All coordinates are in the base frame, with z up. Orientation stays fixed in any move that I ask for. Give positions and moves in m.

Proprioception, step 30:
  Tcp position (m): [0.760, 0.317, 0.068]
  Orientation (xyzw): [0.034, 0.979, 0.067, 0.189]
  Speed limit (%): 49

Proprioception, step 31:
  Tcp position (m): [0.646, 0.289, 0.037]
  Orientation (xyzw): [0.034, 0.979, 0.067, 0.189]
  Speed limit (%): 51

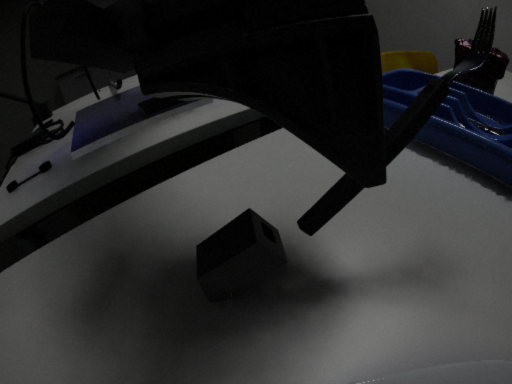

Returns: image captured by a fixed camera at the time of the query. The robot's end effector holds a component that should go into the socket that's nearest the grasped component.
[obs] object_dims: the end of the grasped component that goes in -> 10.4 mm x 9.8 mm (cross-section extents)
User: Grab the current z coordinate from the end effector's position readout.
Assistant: 0.037

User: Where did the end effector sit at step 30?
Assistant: [0.760, 0.317, 0.068]
